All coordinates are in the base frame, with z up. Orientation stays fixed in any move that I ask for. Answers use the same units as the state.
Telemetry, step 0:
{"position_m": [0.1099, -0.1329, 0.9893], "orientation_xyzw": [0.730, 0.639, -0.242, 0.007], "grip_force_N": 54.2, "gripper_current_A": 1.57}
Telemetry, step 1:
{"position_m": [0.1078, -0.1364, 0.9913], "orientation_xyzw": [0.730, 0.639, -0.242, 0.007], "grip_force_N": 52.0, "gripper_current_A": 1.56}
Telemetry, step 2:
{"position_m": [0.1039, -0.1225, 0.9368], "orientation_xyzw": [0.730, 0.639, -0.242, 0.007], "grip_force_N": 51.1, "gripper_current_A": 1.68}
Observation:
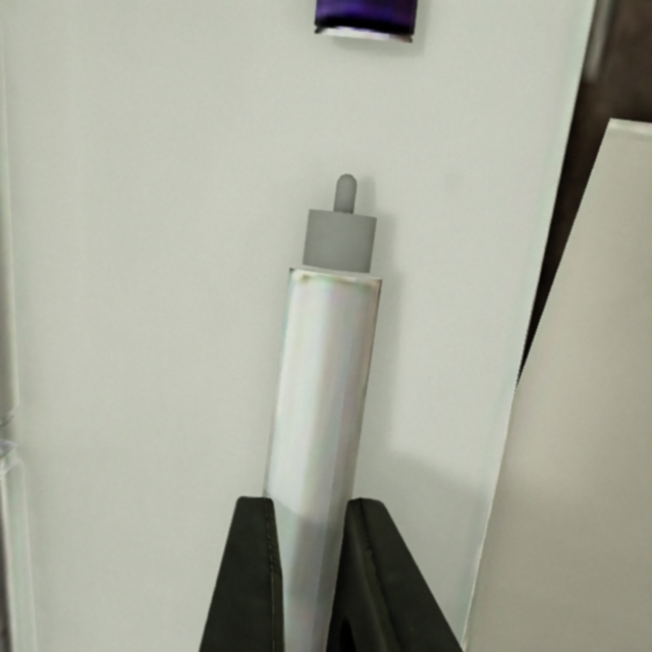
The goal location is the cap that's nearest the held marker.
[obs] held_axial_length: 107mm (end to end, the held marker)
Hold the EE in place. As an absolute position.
[0.1039, -0.1225, 0.9368]
